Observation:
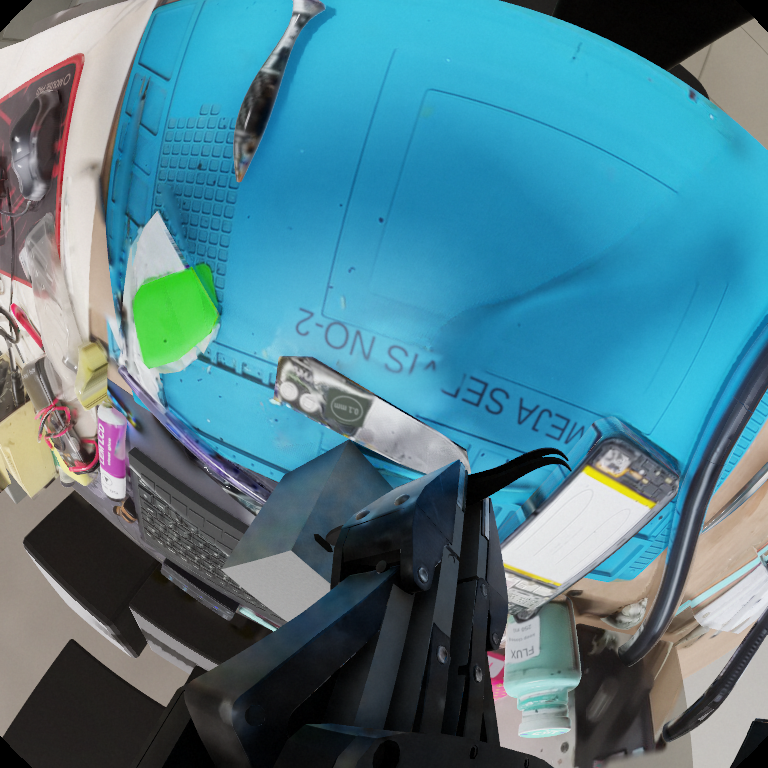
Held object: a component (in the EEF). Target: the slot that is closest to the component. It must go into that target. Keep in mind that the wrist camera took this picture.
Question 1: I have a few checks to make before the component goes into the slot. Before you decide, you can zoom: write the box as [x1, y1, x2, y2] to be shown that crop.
[260, 490, 360, 590]
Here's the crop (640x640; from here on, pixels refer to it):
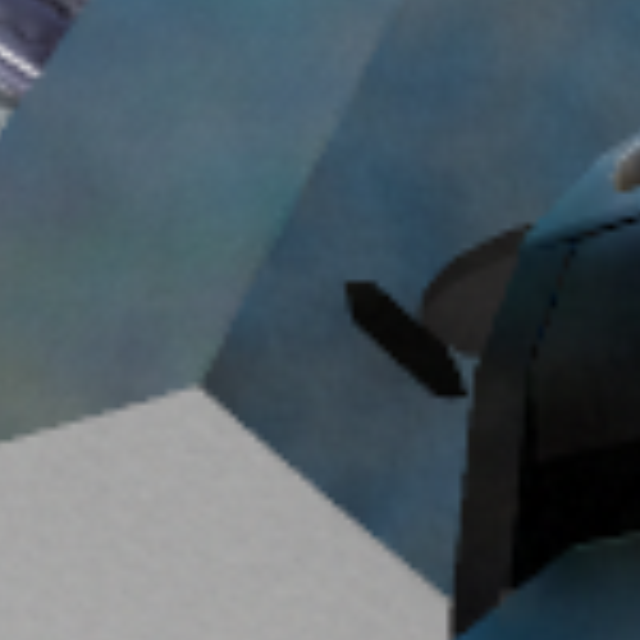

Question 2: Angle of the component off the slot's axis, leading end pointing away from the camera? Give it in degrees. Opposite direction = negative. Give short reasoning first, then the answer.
If it were straight, the component would be seen about 46° from end-on
It's seen about 46° from end-on
Its rear end leans 46 - 46 = 0°
Final answer: 0

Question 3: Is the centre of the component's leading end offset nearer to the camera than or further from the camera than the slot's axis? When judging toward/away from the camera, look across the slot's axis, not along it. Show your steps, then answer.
Leading end at (442, 325), slot at (405, 340)
Gap along the axis ≈ 2.3 mm
Pushed straight in, it lands at (420, 332)
Its miss has a component of 16.5 px further from the camera
Scale that way ≈ 9.97 px/mm
Offset = 16.5 / 9.97 = 1.7 mm
Final answer: Further

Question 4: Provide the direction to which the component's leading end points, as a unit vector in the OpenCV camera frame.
[-0.77, 0.47, 0.43]
